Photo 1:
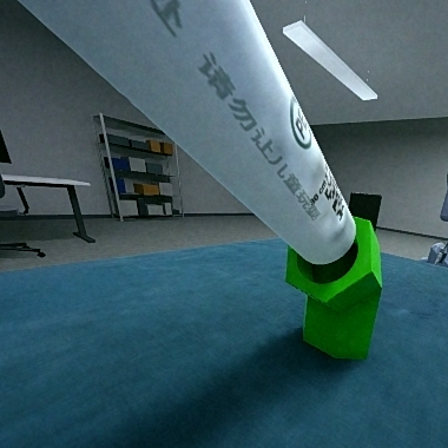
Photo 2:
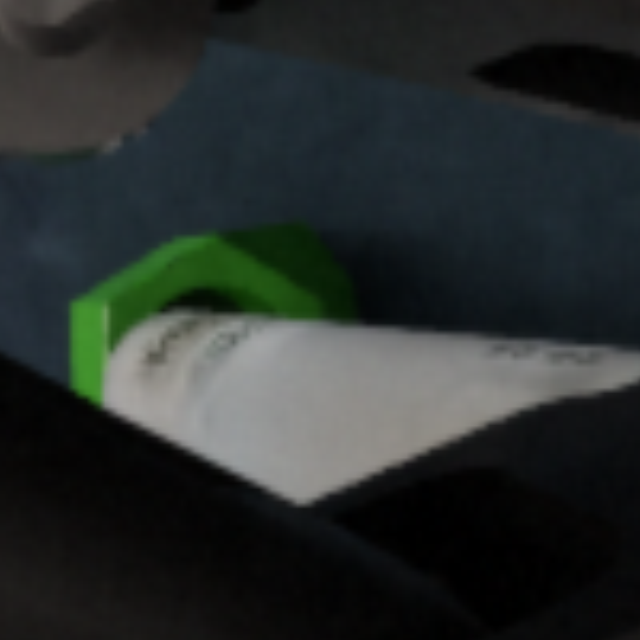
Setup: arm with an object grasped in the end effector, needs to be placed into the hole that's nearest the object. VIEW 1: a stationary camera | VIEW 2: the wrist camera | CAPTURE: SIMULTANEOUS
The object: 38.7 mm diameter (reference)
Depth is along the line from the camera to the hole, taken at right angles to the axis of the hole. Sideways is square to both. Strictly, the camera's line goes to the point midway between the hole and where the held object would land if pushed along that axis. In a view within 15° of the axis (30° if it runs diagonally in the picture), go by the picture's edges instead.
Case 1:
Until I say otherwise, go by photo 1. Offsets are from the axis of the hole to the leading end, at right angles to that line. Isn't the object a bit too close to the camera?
No
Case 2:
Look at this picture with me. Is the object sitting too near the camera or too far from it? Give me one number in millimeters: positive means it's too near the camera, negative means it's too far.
-8.7 mm
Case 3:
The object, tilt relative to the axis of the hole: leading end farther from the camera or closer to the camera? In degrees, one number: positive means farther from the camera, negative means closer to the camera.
-1
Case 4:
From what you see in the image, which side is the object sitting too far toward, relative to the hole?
The right
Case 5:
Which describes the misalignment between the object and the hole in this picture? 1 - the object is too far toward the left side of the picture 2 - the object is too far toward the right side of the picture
2
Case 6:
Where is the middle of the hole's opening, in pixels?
[325, 252]
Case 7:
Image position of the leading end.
[325, 236]
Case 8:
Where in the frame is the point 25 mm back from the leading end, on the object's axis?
[308, 213]
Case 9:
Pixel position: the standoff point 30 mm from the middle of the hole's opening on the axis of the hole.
[303, 227]
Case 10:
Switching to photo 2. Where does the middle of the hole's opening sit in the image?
[217, 368]
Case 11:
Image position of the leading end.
[181, 393]
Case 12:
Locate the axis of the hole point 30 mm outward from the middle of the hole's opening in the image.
[261, 375]
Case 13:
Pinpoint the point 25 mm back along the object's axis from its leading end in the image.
[213, 402]
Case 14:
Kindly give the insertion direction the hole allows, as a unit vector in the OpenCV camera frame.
[-0.30, -0.06, 0.95]
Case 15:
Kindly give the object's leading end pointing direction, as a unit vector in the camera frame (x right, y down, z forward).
[-0.28, -0.07, 0.96]
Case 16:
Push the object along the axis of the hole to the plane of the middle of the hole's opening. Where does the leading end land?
[180, 392]
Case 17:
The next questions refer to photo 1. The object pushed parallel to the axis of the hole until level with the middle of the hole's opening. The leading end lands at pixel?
[326, 236]
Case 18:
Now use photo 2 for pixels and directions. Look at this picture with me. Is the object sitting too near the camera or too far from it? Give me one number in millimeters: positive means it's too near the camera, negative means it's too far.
+7.9 mm
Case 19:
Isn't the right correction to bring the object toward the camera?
No
